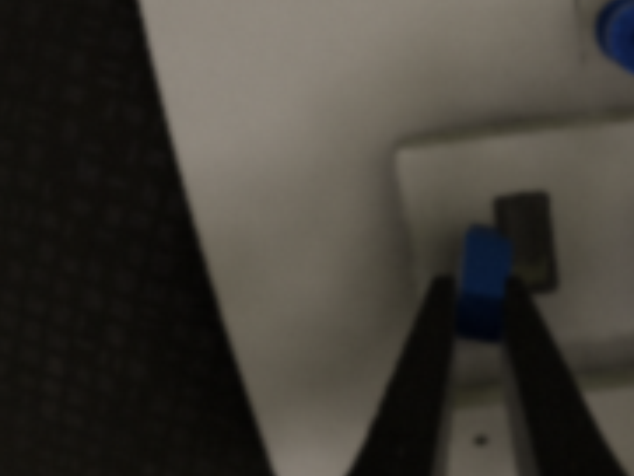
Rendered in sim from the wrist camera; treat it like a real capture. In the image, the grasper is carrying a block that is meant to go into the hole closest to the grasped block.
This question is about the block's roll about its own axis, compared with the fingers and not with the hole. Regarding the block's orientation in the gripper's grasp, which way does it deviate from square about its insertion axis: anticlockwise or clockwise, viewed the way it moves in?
Clockwise
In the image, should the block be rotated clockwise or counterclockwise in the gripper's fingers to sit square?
counterclockwise
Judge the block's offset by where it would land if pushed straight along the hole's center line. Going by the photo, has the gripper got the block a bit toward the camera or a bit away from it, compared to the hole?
A bit away from the camera, 2 mm.
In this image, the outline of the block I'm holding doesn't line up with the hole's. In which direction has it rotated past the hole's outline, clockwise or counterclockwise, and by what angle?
Clockwise, 19°.
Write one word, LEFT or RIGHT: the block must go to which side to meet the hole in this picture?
RIGHT
